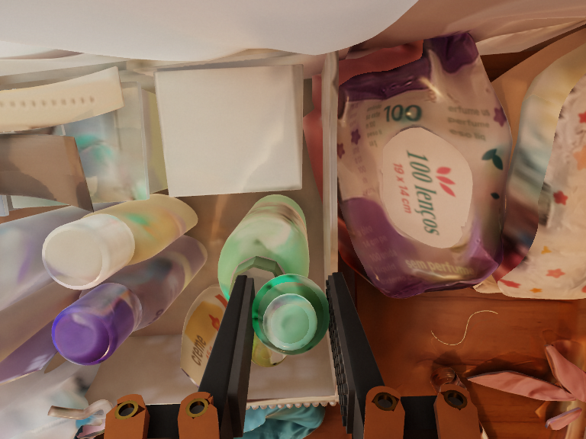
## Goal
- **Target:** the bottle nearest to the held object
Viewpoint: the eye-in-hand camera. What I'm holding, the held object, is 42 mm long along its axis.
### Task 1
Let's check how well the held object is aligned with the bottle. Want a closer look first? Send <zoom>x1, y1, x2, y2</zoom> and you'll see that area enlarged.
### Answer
<zoom>180, 259, 360, 439</zoom>
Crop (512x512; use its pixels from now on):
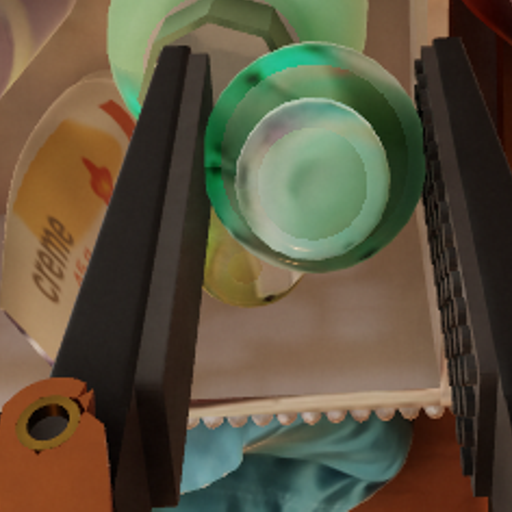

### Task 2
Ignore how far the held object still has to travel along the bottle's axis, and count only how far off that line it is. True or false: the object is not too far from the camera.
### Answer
False

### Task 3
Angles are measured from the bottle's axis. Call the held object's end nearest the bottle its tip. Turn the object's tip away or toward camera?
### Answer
toward

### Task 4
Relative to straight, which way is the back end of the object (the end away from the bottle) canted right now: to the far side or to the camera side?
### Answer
Camera side

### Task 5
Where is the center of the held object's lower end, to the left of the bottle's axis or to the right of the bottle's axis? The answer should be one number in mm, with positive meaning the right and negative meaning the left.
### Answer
17.6

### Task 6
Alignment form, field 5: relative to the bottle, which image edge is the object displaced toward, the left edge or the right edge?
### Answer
Right edge

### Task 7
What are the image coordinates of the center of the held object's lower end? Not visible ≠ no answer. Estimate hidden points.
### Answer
(315, 145)

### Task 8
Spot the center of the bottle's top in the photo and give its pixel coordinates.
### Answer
(218, 91)

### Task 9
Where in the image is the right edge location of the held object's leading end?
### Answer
(416, 163)

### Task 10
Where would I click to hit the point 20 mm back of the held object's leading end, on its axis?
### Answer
(314, 160)

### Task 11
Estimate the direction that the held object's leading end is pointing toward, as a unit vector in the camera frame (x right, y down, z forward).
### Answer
[0.00, 0.13, 0.99]

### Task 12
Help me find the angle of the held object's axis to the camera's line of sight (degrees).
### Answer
6°

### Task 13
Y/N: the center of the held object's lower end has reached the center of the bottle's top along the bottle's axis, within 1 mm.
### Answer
No

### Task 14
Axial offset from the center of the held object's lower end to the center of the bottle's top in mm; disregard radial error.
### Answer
11.8 mm

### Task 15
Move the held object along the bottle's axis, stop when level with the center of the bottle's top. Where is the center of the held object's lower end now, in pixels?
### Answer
(316, 116)

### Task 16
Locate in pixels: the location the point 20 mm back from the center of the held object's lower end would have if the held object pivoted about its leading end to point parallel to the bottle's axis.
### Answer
(311, 204)
